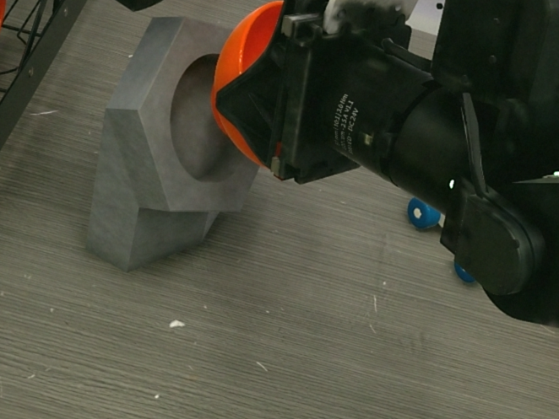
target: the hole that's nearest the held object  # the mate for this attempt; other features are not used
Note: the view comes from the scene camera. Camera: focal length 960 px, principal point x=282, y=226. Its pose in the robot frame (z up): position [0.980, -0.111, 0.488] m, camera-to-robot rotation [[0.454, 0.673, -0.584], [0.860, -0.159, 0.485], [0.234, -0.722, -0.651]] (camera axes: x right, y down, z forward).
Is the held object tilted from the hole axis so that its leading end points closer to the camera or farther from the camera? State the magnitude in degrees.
Farther, 3°
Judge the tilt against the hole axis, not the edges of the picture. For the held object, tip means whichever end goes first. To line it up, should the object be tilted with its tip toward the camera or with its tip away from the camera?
Tilt it 3° with its tip toward the camera.
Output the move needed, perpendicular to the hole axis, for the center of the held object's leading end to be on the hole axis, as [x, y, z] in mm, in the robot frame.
[8.7, -13.9, -2.7]
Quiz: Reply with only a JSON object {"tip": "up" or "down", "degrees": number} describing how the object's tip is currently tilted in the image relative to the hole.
{"tip": "down", "degrees": 14}
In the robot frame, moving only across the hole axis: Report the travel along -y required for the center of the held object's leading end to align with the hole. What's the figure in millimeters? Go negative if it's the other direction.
13.9
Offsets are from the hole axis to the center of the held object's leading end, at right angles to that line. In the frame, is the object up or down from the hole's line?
It's up from the line in the frame.
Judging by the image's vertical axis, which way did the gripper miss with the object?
Up
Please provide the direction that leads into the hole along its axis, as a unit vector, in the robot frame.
[-0.78, -0.39, -0.49]
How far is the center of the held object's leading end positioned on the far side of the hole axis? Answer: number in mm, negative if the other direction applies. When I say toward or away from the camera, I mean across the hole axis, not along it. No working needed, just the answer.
13.8
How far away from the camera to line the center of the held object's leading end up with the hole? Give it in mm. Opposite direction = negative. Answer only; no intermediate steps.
-13.8
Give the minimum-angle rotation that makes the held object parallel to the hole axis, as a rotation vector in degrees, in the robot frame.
[-5, 13, -2]
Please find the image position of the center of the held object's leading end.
x=235, y=106
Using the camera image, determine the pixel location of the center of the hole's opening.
x=214, y=119
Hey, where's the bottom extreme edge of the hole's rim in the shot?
x=211, y=183
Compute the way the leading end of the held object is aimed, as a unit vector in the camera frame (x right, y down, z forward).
[-0.76, 0.12, 0.64]
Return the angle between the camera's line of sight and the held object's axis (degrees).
49°
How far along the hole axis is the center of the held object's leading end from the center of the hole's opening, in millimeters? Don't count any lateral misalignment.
6.2 mm
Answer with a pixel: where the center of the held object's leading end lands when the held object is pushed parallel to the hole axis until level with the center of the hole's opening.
x=228, y=106
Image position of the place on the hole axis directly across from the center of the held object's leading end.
x=221, y=119
